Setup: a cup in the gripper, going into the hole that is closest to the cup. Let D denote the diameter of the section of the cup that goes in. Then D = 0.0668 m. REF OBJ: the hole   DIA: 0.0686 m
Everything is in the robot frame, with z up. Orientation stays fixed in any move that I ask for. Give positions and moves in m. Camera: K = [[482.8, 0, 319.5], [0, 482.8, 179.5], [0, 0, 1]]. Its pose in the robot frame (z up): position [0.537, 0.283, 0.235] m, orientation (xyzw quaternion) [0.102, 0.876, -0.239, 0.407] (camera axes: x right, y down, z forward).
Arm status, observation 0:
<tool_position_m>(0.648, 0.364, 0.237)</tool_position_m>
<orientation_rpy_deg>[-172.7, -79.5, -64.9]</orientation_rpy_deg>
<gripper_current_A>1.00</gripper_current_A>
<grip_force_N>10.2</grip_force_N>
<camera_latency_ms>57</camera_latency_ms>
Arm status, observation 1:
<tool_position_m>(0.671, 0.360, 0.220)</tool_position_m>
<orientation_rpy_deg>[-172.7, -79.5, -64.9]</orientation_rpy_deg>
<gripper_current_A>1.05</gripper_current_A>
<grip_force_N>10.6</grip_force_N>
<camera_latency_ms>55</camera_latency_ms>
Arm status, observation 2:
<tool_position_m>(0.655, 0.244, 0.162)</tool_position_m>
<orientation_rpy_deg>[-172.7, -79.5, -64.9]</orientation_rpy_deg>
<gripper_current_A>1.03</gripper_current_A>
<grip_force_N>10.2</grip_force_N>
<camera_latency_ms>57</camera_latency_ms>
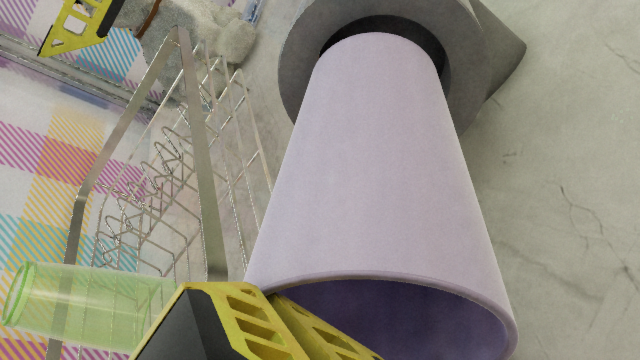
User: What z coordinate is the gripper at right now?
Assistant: 0.162
